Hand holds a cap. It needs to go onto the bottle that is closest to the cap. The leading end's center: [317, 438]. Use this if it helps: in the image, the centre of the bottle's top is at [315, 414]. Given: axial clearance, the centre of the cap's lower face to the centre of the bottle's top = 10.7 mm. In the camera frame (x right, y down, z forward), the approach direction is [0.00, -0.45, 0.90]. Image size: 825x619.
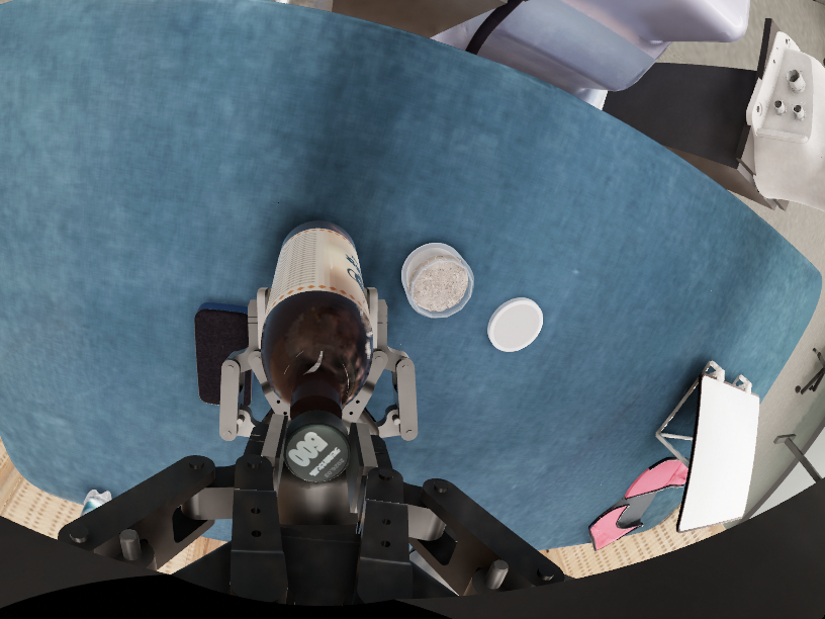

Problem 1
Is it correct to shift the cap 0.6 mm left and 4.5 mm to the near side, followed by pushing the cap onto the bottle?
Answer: Not yet. Swing the cap's back end 22° to the far side, pivoting on its leading end. Then make that move, and guide it straight on.
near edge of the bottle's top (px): [316, 395]
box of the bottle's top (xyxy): [289, 395, 342, 432]
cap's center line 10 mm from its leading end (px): [317, 448]
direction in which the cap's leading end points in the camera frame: [-0.01, -0.08, 1.00]
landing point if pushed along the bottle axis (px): [317, 421]
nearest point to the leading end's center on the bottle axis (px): [315, 431]
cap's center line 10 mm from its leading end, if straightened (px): [316, 455]
